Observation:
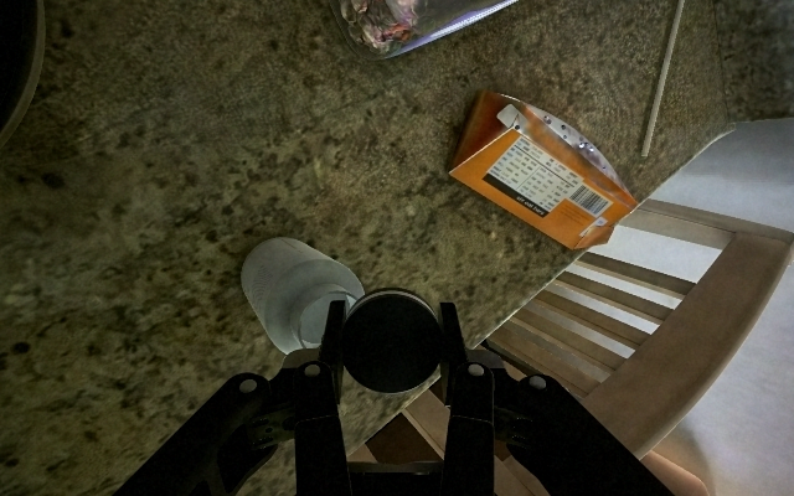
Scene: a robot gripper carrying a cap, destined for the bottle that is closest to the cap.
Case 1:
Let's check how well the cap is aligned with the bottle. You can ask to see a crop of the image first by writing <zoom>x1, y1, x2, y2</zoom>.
<zoom>260, 220, 520, 480</zoom>
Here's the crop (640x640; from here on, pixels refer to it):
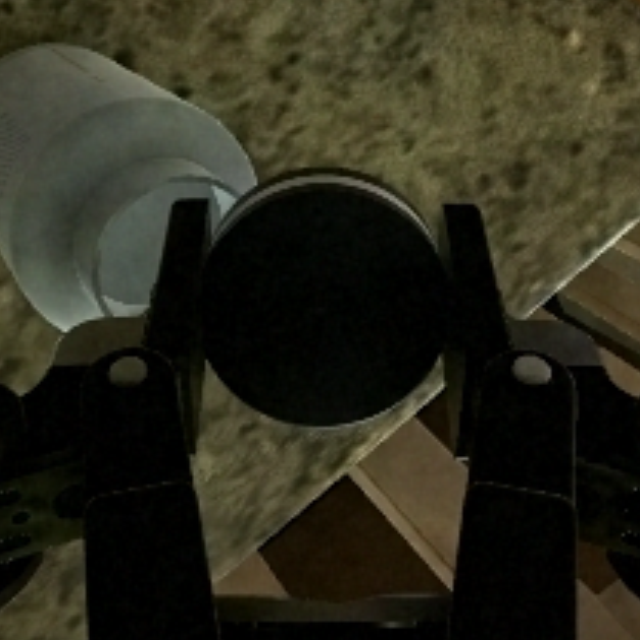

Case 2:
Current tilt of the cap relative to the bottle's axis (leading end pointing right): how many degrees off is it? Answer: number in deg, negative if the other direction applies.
26.5

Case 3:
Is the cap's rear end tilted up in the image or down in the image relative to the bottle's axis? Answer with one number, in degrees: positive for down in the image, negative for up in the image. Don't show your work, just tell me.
0.3

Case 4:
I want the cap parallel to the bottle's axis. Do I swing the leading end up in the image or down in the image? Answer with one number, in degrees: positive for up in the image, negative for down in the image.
-0.3

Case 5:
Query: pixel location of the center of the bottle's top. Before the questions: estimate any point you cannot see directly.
(180, 261)

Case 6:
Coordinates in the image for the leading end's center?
(322, 278)

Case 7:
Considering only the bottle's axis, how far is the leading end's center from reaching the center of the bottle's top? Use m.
0.0203 m
